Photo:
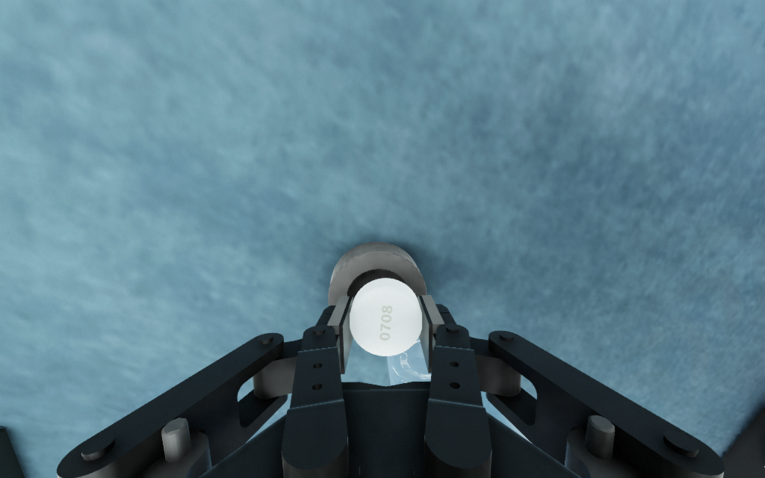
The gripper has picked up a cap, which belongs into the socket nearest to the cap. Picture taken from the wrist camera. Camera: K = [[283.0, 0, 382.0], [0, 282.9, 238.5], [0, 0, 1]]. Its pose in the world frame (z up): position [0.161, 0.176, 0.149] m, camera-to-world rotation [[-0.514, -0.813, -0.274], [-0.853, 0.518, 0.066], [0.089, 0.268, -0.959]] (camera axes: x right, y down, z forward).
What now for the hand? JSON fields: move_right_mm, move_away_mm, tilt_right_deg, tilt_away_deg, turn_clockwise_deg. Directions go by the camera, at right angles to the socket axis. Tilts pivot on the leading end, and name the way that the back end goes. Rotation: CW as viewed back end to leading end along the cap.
{"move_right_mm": -3.1, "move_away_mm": -0.3, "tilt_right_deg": 4, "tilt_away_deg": 7, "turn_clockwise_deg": 0}
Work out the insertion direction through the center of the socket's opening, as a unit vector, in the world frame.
[0.00, 0.00, -1.00]
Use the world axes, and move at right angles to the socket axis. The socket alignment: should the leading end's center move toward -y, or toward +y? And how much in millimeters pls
2.7 mm +y
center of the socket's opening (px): (378, 298)
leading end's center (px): (385, 309)
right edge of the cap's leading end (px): (418, 304)
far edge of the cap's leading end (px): (390, 340)
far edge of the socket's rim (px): (383, 326)
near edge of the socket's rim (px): (372, 269)
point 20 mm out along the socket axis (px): (381, 316)
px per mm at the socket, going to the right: 1.7
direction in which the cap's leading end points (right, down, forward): [0.00, -0.16, 0.99]
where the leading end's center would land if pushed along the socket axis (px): (383, 298)
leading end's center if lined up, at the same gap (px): (380, 310)
